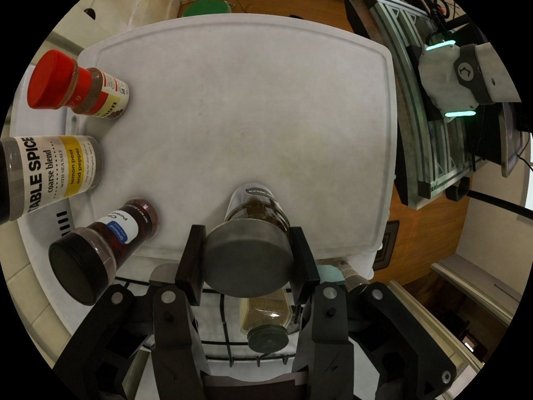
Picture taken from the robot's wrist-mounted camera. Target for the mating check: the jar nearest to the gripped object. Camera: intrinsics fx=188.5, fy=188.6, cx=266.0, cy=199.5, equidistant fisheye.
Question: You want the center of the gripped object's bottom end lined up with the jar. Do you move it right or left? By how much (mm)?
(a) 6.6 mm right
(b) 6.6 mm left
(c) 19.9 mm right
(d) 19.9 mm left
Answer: a
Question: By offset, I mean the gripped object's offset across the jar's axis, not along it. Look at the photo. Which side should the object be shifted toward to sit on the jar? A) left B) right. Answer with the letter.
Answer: B
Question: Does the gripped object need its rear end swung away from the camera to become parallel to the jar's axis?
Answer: No
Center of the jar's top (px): (258, 244)
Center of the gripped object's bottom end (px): (246, 253)
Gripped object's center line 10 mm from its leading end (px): (247, 268)
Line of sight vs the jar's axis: 28°
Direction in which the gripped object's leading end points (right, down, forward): [-0.10, -0.49, 0.86]
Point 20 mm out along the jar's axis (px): (261, 263)
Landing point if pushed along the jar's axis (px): (246, 244)
